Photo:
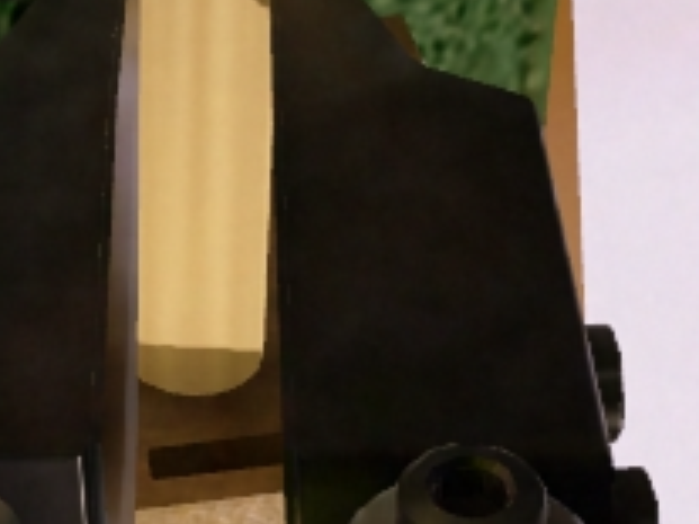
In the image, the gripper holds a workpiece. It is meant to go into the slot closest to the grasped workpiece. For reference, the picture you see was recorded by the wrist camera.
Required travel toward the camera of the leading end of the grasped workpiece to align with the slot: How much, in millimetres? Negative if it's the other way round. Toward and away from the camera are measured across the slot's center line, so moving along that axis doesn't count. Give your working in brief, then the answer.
Leading end at (192, 389), slot at (229, 454)
Gap along the axis ≈ 1.9 mm
Pushed straight in, it lands at (194, 411)
Its miss has a component of 45.5 px away from the camera
Scale that way ≈ 9.13 px/mm
Offset = 45.5 / 9.13 = 5.0 mm
So: 5.0
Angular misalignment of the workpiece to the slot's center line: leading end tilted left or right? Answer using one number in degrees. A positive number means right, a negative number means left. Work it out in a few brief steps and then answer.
Leading end at (192, 389)
20 mm back along its center line: (197, 148)
If it were straight, that would be at (174, 145)
The difference has a component of 22.9 px right
At about 15.19 px/mm, that's 22.9 / 15.19 = 1.5 mm
Its tail end leans asin(1.5 / 20) = 4° that way, so its leading end points left
So: -4
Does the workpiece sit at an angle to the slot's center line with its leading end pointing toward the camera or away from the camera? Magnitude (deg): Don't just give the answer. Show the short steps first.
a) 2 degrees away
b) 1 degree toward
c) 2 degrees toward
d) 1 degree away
If it were straight, the workpiece would be seen about 53° from end-on
It's seen about 51° from end-on
Its tail end leans 53 - 51 = 2° toward the camera, so its leading end points away from the camera
So: a
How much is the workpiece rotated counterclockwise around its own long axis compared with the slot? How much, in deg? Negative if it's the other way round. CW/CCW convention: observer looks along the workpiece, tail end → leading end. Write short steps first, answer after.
Across its leading end, its midline runs from (139, 387) to (245, 391)
Matched to the slot, that would run from (140, 392) to (245, 385)
So it's rolled about 9° clockwise
So: -9
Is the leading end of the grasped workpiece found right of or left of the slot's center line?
left
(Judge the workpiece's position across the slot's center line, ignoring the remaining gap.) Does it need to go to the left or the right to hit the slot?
right
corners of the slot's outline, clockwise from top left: (145, 448), (306, 429), (315, 460), (151, 480)
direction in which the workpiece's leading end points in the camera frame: [0.00, 0.87, 0.49]
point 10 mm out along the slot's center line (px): (221, 335)
